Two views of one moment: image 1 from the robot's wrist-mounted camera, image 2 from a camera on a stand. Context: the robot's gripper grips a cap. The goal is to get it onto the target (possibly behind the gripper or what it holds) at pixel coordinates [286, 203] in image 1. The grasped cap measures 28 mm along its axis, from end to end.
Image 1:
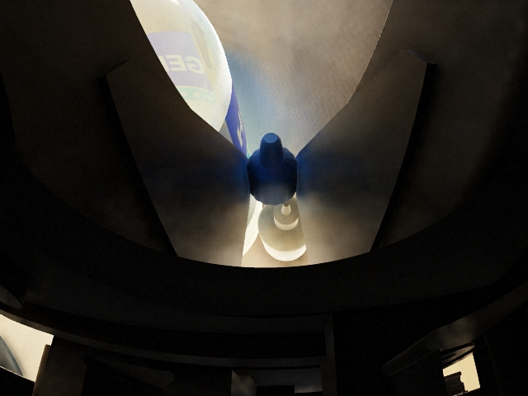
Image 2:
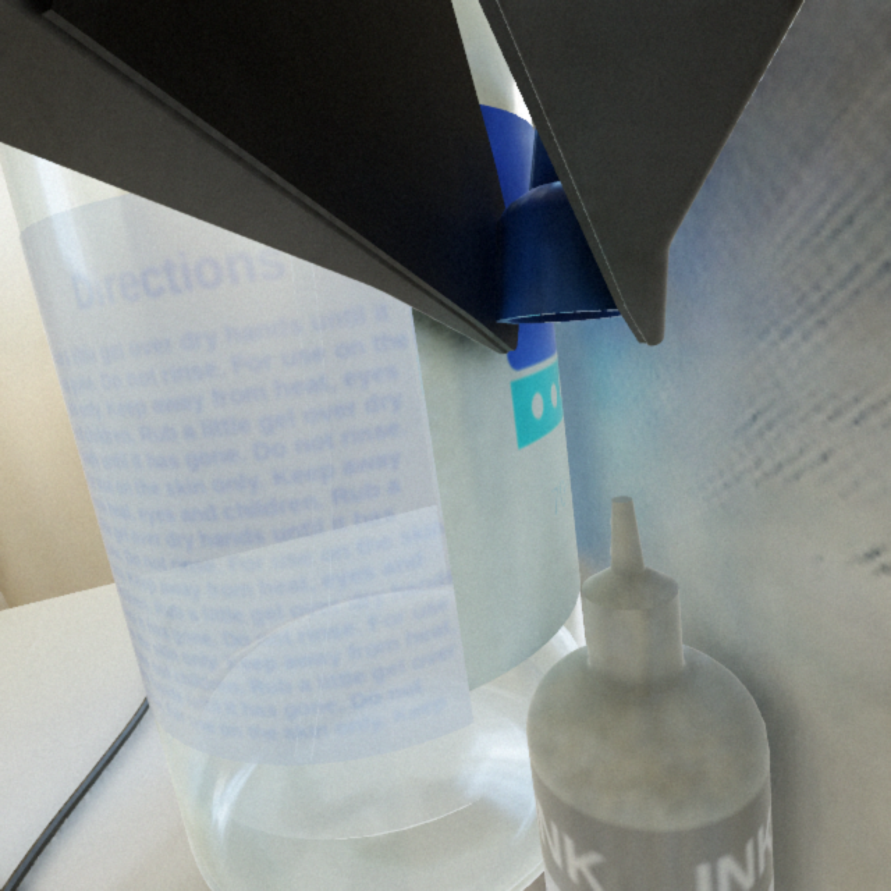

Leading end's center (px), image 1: (273, 183)
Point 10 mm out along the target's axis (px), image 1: (286, 196)
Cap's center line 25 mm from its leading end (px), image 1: (270, 143)
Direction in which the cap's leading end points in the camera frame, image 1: [0.06, 0.48, 0.88]
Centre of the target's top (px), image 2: (621, 499)
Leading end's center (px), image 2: (567, 317)
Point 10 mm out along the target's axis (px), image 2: (616, 432)
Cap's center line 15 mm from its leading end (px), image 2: (563, 205)
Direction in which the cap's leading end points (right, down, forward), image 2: [0.06, 0.99, 0.12]
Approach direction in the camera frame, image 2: [0.14, 0.96, 0.23]
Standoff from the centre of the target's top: 26.7 mm
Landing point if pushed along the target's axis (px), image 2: (585, 499)
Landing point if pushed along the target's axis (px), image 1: (275, 204)

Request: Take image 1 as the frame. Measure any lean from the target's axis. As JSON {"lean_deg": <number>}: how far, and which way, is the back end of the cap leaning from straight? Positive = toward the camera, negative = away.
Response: {"lean_deg": -8}

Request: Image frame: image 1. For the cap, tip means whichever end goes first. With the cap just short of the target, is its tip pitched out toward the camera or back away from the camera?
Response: Out toward the camera

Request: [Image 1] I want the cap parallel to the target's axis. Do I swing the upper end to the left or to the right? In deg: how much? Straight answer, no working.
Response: Left, 1°
